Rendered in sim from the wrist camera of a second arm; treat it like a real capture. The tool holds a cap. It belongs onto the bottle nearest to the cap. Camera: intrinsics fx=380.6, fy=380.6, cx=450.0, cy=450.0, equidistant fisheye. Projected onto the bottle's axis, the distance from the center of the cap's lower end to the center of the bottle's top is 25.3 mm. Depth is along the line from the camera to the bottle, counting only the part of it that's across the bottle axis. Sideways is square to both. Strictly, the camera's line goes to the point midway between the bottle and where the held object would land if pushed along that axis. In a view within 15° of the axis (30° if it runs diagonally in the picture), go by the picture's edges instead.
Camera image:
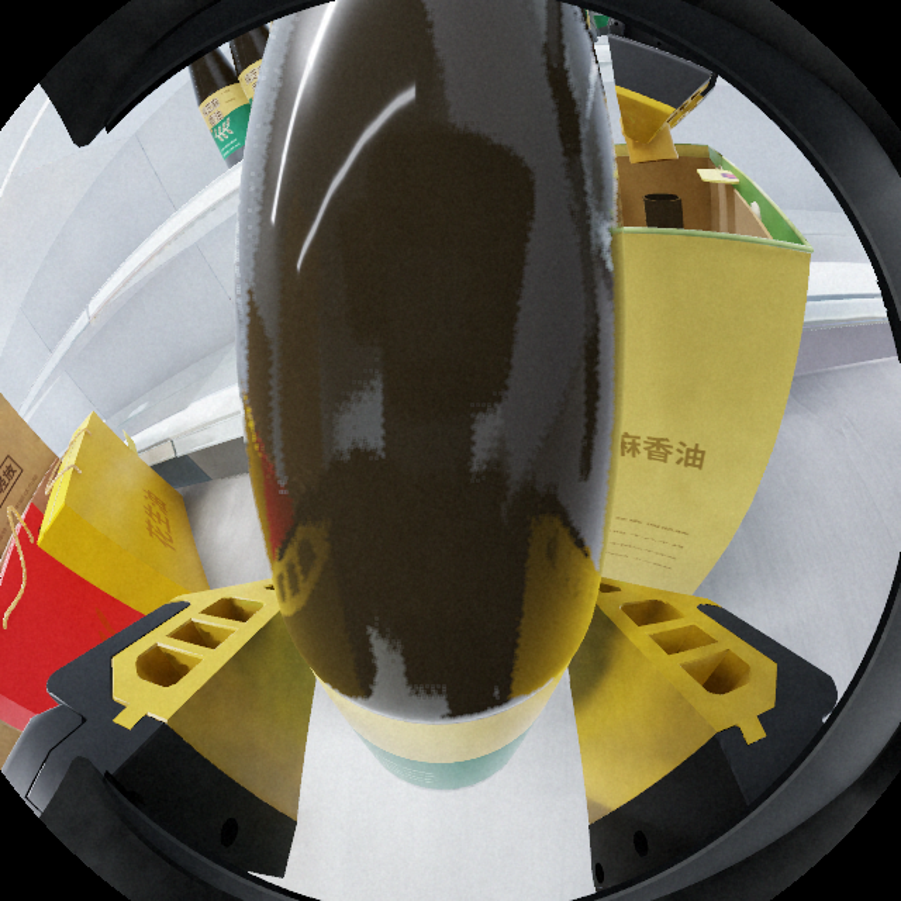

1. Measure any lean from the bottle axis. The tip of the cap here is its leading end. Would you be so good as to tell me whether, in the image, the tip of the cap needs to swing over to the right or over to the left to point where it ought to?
It needs to swing 6° over to the left.

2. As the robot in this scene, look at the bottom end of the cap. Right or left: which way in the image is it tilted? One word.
right

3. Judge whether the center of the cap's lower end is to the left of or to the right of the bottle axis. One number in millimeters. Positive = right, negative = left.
-1.2

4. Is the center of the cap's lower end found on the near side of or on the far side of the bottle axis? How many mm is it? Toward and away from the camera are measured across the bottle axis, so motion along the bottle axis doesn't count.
Can't tell exactly from this view: probably between 3.0 mm to the near side and 17.0 mm to the far side. I'd look again from closer, or from another side.

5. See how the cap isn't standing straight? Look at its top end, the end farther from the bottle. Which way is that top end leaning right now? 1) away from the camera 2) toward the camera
1

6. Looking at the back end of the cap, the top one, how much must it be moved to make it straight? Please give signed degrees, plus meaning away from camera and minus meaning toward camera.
-10°

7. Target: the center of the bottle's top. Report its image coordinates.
[661, 197]

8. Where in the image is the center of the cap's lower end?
[654, 161]

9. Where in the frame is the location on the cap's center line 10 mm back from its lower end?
[651, 147]

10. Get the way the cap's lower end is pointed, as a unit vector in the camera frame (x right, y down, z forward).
[0.33, 0.78, 0.53]

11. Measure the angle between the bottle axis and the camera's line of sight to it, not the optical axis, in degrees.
77

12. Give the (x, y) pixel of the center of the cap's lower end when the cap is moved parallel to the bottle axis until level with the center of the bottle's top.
[659, 195]

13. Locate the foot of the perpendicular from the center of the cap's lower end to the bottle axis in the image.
[656, 161]
